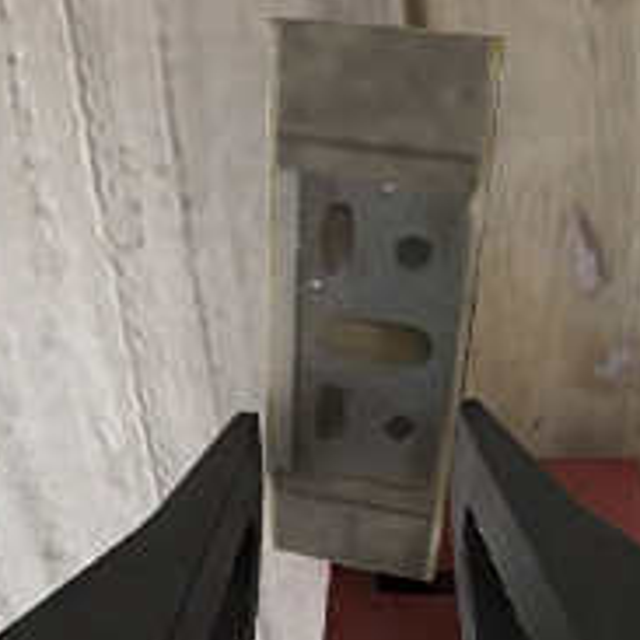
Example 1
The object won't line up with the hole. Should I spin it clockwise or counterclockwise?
Spin it 11° counterclockwise.
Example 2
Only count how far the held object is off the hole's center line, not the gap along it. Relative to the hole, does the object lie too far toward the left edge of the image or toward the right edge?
It lies too far toward the left edge.
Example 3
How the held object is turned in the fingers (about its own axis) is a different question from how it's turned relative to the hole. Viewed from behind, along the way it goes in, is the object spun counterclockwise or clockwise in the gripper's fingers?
clockwise
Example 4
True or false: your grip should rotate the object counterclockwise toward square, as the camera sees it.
True
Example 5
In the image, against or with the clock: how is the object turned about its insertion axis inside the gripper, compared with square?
with the clock
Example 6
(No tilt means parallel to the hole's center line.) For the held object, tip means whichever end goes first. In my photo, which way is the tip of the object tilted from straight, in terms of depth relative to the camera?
Away from the camera
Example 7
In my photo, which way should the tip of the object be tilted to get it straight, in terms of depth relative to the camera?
Toward the camera
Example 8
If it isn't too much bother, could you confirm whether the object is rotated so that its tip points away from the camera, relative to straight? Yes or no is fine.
Yes
